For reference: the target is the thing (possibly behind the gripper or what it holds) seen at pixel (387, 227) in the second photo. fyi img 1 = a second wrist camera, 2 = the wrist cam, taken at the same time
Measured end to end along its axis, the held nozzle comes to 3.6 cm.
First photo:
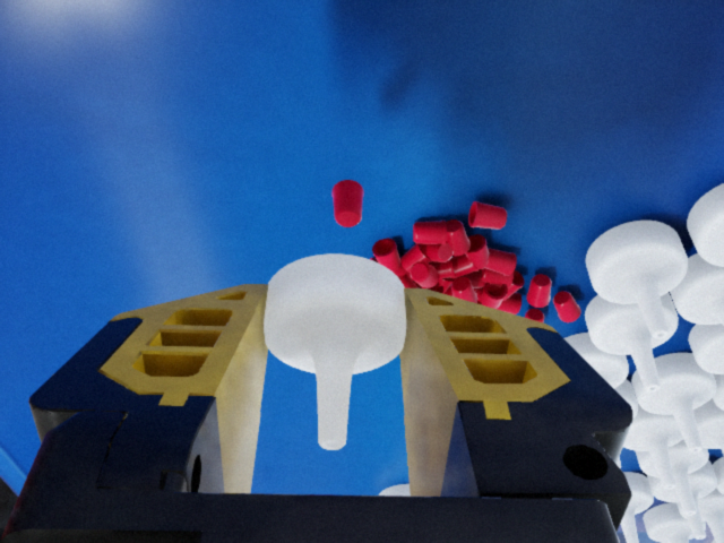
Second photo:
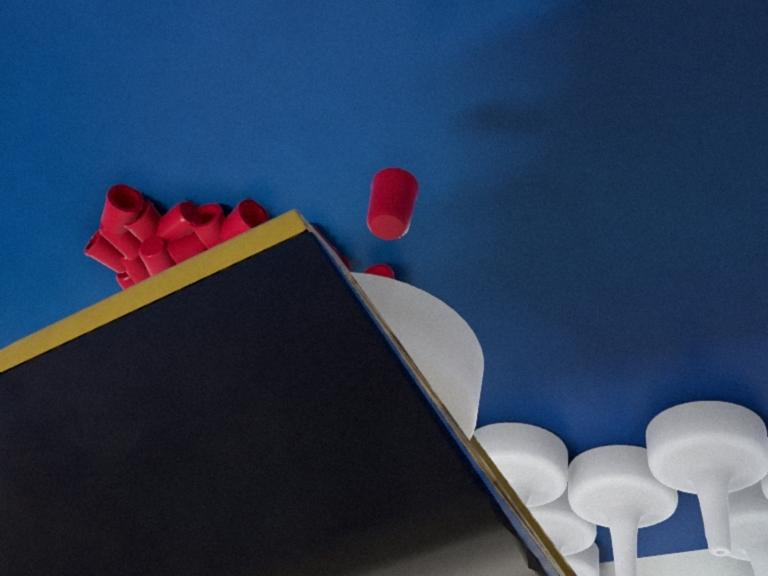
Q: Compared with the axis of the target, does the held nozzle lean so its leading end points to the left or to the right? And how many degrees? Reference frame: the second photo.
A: right, 3°
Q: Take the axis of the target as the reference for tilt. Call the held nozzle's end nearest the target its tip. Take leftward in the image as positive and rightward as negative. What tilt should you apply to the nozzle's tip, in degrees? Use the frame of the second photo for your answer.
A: 3°
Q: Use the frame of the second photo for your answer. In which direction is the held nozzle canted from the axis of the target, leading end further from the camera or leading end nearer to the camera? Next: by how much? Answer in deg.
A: nearer, 1°
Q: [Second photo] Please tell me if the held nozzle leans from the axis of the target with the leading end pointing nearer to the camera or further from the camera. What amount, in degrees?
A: nearer, 1°
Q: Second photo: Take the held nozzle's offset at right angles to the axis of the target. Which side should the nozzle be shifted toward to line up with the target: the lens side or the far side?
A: the far side
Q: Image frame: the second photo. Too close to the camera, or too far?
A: Too close.
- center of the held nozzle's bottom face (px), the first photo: (336, 298)
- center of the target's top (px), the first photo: (348, 219)
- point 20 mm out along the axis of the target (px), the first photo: (348, 278)
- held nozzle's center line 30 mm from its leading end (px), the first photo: (332, 417)
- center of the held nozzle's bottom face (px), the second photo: (369, 350)
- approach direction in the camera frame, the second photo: [0.14, -0.74, 0.66]
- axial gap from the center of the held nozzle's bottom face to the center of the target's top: 29.1 mm
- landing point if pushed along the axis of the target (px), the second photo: (396, 209)
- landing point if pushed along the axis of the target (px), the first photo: (336, 209)
